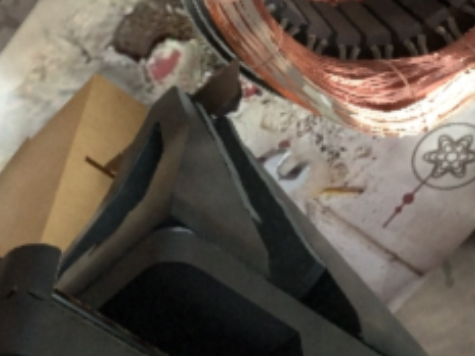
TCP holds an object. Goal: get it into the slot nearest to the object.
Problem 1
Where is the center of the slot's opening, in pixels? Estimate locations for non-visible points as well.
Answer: (101, 168)
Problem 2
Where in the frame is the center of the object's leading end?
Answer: (119, 173)
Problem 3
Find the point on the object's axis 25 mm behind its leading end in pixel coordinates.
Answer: (164, 134)
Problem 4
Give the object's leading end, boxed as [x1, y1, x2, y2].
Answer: [103, 165, 134, 180]
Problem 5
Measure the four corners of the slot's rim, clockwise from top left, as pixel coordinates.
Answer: (86, 155), (117, 175), (116, 181), (84, 160)
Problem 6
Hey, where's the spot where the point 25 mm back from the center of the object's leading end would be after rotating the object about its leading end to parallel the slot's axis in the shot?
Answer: (165, 133)
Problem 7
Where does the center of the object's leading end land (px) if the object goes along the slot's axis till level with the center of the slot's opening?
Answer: (109, 181)
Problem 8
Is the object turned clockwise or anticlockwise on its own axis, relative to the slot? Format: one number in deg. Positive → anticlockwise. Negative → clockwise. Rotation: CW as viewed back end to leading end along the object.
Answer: 10.7
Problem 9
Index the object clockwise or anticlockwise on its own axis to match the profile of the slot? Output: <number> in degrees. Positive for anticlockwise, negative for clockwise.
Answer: -10.7
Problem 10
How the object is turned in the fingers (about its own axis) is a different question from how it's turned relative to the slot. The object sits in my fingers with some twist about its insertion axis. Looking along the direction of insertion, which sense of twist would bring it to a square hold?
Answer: Clockwise
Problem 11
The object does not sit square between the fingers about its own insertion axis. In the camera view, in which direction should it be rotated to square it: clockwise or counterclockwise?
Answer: Clockwise
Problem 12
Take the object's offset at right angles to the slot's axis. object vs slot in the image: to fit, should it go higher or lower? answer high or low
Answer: high
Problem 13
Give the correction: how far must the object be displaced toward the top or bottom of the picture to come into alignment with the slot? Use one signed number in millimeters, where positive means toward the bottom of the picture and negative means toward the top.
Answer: -5.0 mm
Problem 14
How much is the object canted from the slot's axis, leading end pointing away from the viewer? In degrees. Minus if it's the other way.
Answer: 0.7
